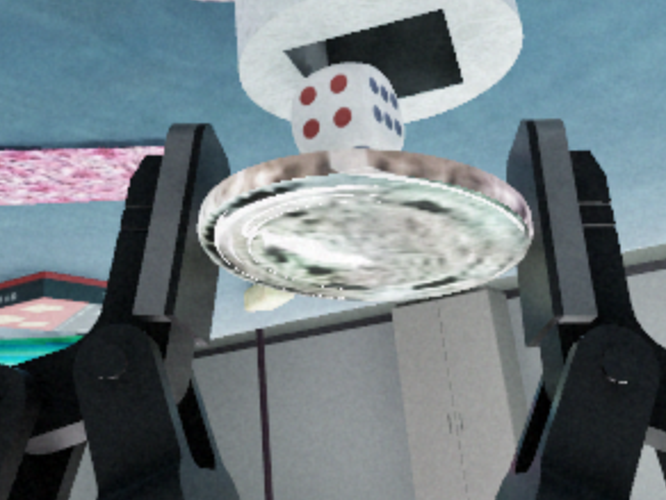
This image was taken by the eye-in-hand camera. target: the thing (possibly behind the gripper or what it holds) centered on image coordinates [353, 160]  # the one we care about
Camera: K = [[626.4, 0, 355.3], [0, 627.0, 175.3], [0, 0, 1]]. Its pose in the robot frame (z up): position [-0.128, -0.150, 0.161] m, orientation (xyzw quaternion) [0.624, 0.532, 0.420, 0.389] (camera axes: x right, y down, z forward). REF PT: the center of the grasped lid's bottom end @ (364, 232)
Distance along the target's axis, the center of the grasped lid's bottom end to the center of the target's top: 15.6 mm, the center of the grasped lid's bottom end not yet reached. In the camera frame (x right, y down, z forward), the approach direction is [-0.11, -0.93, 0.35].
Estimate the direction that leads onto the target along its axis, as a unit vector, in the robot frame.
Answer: [0.00, 0.00, -1.00]

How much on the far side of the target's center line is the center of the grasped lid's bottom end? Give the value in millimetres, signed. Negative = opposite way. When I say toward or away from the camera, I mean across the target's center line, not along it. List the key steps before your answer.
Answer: Leading end at (364, 232), target at (353, 160)
Gap along the axis ≈ 15.6 mm
Pushed straight on, it lands at (355, 155)
Its miss has a component of 4.9 px closer to the camera
Scale that way ≈ 1.91 px/mm
Offset = 4.9 / 1.91 = 2.6 mm
Answer: -2.6

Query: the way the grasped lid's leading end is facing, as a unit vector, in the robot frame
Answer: [0.16, 0.12, -0.98]

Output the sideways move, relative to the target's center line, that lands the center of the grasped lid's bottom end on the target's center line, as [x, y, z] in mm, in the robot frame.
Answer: [2.5, -0.6, 0.0]

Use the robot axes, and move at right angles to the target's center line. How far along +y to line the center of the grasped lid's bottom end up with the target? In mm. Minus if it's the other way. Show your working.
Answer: Move right ≈ -0.5 mm, along [0.04, 1.00, 0.00]
Move farther from the camera ≈ 2.6 mm, along [1.00, -0.04, 0.00]
y: -0.5 × 1.0 + 2.6 × -0.04 = -0.6 mm
Answer: -0.6

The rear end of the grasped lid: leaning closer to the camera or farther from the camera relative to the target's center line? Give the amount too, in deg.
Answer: 9° closer
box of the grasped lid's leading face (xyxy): [200, 149, 531, 285]
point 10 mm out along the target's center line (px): (358, 208)
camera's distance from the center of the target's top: 12.4 cm
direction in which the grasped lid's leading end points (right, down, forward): [0.02, -0.88, 0.48]
